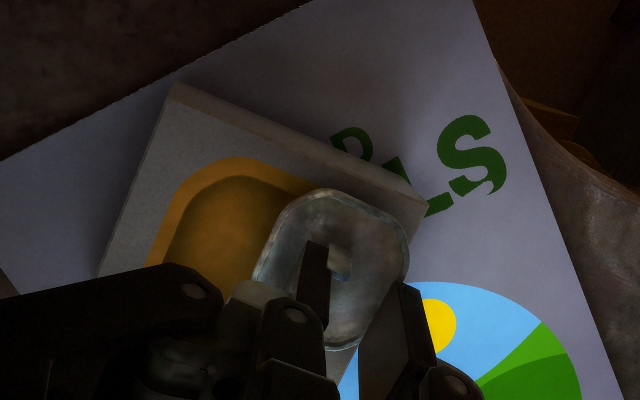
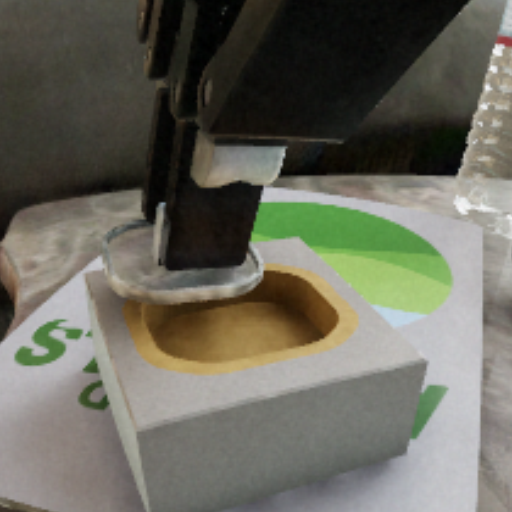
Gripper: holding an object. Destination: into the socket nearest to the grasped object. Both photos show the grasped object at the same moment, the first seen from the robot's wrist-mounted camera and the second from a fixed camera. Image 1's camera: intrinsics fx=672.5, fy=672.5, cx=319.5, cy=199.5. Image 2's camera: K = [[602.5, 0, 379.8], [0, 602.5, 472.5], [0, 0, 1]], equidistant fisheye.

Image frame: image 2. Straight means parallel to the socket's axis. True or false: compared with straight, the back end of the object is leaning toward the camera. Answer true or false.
true
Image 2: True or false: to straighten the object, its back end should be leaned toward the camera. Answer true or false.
false
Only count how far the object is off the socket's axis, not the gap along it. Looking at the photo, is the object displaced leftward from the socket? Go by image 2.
Yes
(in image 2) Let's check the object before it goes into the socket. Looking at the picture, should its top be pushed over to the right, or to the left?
Left
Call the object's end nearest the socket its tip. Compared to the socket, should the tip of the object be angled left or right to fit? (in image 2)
Right.
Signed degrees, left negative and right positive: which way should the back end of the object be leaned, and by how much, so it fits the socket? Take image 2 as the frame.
-8°
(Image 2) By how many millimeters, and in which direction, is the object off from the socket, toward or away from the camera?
14.6 mm away from the camera
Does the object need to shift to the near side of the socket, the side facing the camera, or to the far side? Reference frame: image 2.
near
